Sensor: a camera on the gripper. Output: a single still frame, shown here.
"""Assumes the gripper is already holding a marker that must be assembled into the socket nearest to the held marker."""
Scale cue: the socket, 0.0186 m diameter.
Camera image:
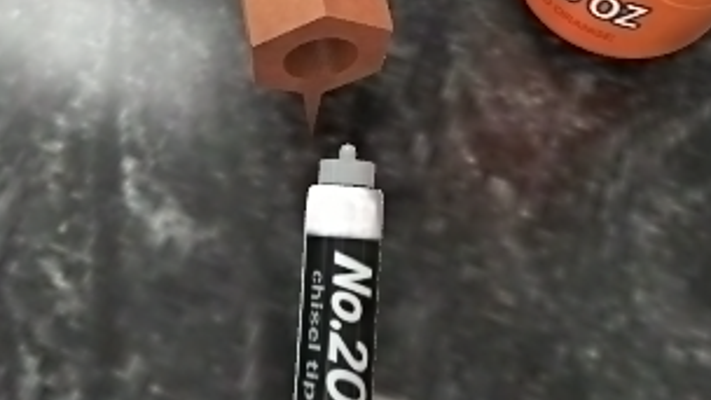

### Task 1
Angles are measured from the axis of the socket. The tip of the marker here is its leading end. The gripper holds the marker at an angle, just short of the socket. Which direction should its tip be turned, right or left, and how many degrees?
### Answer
Left, 14 degrees
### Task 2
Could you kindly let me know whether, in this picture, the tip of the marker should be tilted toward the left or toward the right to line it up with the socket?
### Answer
The tip should be tilted toward the left.
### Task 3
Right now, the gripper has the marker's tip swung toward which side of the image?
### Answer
Right
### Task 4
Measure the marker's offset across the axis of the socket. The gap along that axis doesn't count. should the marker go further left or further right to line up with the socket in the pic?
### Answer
further left
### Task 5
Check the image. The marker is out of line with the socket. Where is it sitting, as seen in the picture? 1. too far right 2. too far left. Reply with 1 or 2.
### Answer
1
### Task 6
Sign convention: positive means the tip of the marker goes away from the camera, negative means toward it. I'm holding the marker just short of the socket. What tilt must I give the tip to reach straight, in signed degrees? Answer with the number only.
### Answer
15
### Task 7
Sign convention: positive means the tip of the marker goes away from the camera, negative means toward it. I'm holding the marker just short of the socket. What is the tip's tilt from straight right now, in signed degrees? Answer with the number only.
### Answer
-15
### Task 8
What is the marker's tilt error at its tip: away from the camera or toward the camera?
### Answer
The tip is off by 15° toward the camera.
